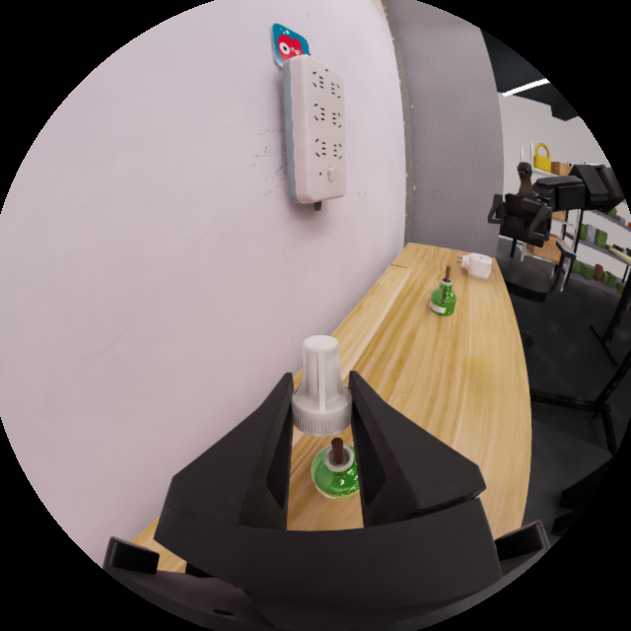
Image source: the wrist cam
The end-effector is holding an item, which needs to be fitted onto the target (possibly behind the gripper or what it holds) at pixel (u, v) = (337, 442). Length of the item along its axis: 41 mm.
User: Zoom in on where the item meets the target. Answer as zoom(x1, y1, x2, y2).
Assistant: zoom(240, 340, 370, 470)
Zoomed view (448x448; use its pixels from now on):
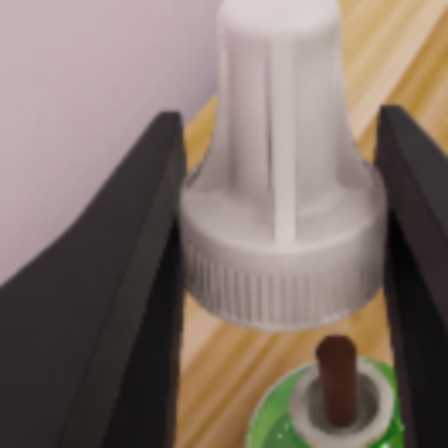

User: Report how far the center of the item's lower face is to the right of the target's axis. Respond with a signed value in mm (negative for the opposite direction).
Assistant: -6.1

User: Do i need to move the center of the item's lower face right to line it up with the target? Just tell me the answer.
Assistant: Yes

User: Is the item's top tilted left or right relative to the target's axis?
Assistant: Right

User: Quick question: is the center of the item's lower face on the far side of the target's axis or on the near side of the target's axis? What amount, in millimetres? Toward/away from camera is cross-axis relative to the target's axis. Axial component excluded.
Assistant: Far side, 0.8 mm

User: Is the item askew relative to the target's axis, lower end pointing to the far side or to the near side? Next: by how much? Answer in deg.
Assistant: Near side, 20°

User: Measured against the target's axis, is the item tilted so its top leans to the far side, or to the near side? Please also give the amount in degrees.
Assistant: Far side, 20°
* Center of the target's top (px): [335, 351]
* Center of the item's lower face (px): [284, 265]
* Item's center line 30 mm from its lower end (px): [280, 81]
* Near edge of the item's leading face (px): [295, 333]
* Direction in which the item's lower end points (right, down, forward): [0.03, 0.97, 0.22]
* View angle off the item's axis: 51°
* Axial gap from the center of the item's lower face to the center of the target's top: 31.2 mm
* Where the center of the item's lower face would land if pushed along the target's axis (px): [300, 352]
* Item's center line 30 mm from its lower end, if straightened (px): [260, 134]
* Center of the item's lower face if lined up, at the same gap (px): [327, 264]
